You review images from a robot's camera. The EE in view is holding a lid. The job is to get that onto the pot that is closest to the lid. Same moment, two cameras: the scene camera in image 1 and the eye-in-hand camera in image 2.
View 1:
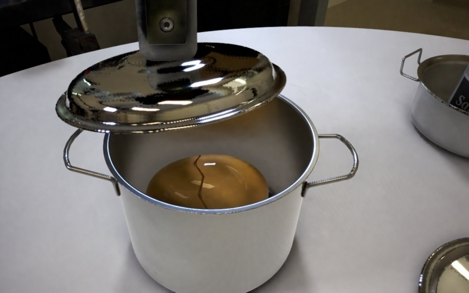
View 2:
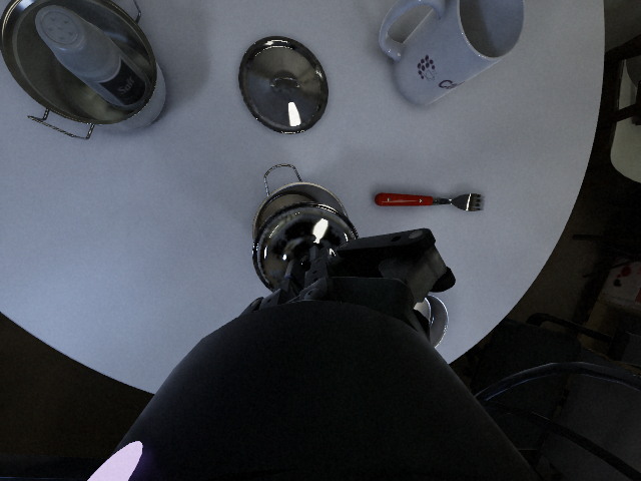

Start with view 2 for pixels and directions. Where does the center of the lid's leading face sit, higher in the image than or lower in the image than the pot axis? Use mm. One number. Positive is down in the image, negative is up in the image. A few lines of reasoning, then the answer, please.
Leading end at (308, 255), pot at (304, 232)
Gap along the axis ≈ 19.1 mm
Pushed straight on, it lands at (304, 251)
Its miss has a component of 18.9 px down in the image
Scale that way ≈ 1.03 px/mm
Offset = 18.9 / 1.03 = 18.3 mm
So: 18.3
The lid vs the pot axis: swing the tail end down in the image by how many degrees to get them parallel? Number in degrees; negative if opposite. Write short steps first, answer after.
Leading end at (308, 255)
10 mm back along its center line: (308, 260)
If it were straight, that would be at (310, 258)
The difference has a component of 2.2 px down in the image
At about 1.16 px/mm, that's 2.2 / 1.16 = 1.9 mm
Its tail end leans asin(1.9 / 10) = 11° that way, so its leading end points up in the image
So: -11
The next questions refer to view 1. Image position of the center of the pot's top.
(212, 131)
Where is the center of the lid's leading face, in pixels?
(174, 84)
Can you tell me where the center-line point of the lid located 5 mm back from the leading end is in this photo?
(172, 73)
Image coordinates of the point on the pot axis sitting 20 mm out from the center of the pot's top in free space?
(212, 92)
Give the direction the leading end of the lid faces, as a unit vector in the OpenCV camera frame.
[0.08, 0.88, 0.47]
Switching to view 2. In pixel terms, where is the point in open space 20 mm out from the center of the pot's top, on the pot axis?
(308, 235)
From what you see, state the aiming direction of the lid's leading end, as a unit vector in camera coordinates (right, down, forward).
[-0.12, -0.32, 0.94]
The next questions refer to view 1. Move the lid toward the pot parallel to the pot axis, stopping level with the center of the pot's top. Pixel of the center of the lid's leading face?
(177, 120)
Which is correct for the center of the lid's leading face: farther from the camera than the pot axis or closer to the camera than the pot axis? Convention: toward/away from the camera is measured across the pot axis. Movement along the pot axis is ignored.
Farther
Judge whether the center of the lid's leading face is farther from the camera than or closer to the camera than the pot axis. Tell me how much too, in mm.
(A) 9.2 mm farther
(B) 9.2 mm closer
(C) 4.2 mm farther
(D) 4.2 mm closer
A
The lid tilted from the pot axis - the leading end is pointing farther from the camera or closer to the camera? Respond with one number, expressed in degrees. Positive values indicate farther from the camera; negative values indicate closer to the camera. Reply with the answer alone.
-13
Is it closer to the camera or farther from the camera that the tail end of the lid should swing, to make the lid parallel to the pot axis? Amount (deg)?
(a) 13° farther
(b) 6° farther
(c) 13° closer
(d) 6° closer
c
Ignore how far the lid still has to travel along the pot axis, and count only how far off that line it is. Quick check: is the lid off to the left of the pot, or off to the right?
It's off to the left.
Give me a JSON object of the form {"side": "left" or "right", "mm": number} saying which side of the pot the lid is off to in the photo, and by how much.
{"side": "left", "mm": 15.9}
